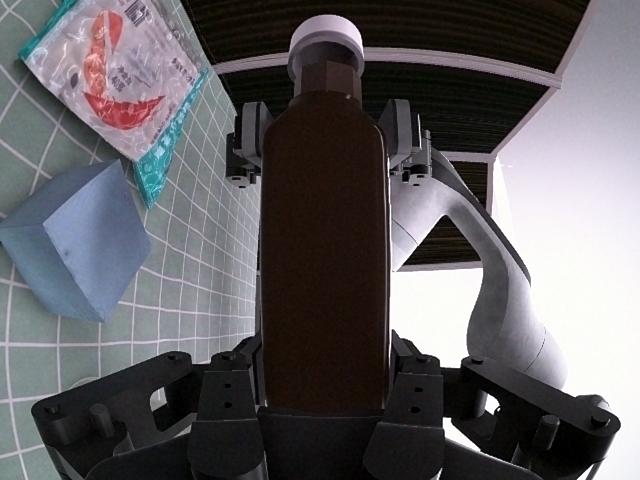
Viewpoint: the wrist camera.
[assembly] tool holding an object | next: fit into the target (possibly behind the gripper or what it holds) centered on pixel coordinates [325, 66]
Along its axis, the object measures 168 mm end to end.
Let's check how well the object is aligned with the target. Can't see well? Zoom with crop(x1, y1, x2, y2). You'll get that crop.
crop(170, 0, 510, 340)
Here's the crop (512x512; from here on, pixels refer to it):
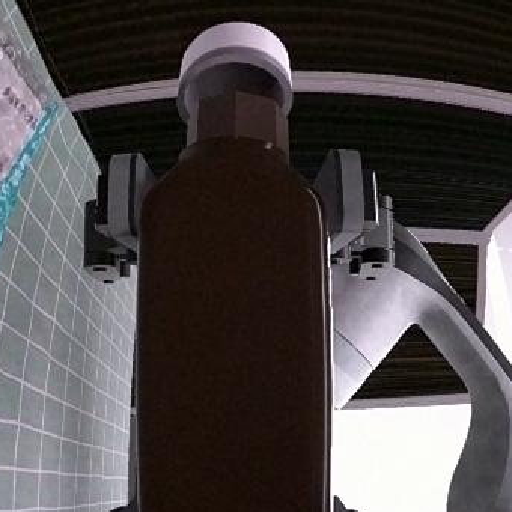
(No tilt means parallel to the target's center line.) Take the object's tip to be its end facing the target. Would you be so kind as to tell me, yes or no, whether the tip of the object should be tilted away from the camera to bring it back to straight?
Yes
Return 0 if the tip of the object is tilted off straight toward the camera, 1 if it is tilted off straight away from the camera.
0
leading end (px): [237, 118]
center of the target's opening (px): [234, 100]
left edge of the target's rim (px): [184, 102]
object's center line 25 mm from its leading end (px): [237, 190]
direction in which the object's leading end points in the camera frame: [0.01, -1.00, 0.02]
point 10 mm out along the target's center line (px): [234, 120]
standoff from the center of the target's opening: 9 mm
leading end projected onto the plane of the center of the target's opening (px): [237, 101]
